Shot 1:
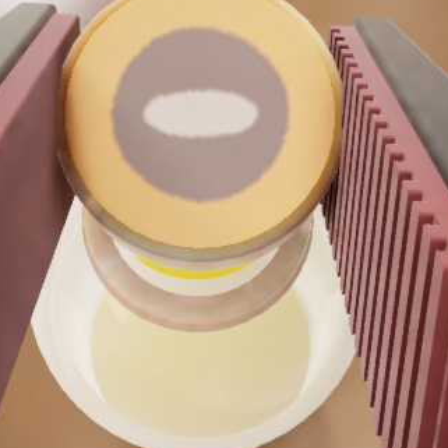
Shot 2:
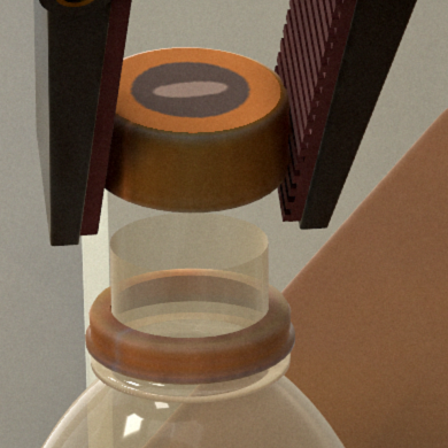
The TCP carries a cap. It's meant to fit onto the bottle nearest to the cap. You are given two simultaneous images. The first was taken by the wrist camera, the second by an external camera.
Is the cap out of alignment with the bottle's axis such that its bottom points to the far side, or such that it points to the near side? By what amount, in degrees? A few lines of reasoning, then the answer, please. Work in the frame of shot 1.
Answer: If it were straight, the cap would be seen about 20° from end-on
It's seen about 11° from end-on
Its tail end leans 20 - 11 = 9° to the near side, so its bottom points to the far side
So: Far side, 9°
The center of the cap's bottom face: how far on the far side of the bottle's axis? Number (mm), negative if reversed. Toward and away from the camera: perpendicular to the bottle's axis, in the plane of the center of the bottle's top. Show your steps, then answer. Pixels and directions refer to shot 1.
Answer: Shot 1: bottom at (201, 138), bottle at (198, 207)
Shot 2: bottom at (188, 163), bottle at (190, 305)
Let g be the gap along the axis, d the offset away from shot 1's camera, and s the offset to the right in shot 1
s ≈ 0.5 mm
In shot 1 it looks 8.4 mm out along the axis: 0.27 g + 0.96 d - 0.01 s = 8.4
In shot 2 it looks 23.1 mm out along the axis: 0.92 g + 0.39 d + 0.08 s = 23.1
Solving: g = 24.2 mm, d = 1.9 mm
So: 1.9
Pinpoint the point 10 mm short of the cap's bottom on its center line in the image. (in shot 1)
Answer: (200, 120)
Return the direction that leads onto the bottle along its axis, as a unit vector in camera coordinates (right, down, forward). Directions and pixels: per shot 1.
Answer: [-0.04, 0.23, 0.97]
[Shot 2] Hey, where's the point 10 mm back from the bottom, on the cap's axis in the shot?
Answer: (190, 109)
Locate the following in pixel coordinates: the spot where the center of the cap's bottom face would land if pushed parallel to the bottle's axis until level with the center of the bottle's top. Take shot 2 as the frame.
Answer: (190, 301)
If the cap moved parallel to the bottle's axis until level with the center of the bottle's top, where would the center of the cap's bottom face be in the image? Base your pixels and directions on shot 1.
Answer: (201, 195)
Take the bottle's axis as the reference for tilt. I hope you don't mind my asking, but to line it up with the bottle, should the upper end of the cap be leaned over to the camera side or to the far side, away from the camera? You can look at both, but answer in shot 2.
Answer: Far side
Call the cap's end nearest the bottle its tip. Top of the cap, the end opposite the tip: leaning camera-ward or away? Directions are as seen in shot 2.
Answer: Camera-ward
